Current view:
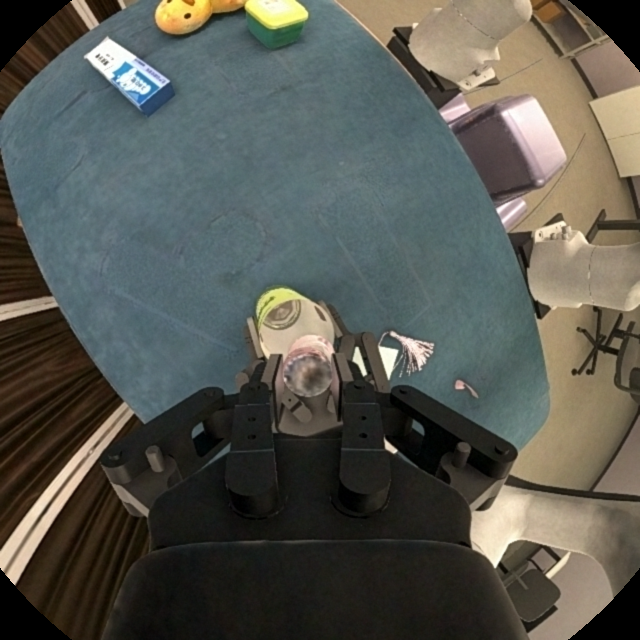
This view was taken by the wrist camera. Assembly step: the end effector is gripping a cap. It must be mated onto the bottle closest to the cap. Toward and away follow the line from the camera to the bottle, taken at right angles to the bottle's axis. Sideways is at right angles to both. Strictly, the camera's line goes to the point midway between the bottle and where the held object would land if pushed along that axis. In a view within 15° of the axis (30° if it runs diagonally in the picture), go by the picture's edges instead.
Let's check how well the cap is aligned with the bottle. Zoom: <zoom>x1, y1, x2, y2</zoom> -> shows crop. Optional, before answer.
<zoom>270, 300, 380, 410</zoom>
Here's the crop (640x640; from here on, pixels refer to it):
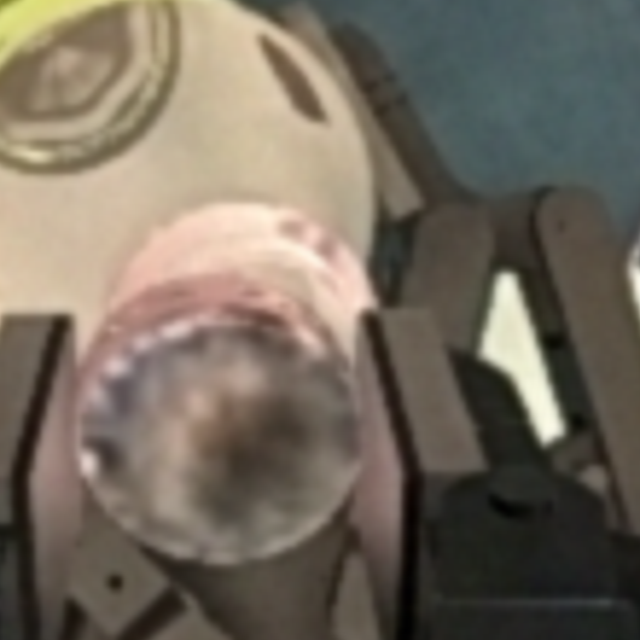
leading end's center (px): (215, 404)
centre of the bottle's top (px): (256, 360)
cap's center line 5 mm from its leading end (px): (215, 427)
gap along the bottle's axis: 0.0127 m
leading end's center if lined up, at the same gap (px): (278, 399)
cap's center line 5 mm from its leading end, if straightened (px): (223, 422)

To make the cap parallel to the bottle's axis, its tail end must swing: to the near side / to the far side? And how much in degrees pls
1.7° to the near side

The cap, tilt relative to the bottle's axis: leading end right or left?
right
